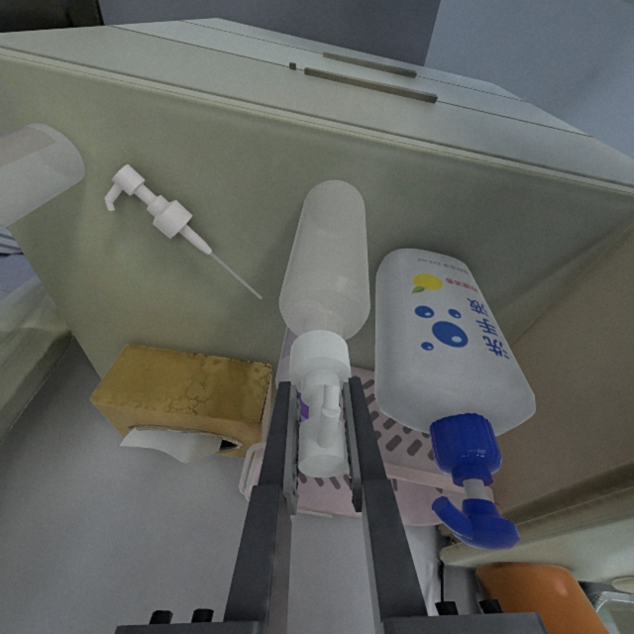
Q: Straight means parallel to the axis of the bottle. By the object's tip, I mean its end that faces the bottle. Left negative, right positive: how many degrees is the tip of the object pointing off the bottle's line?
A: -6°
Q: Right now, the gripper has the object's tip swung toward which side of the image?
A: Left
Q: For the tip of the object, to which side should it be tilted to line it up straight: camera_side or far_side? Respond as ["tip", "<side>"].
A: ["tip", "camera_side"]
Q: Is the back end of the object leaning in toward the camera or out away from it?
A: toward
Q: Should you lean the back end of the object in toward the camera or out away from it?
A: away
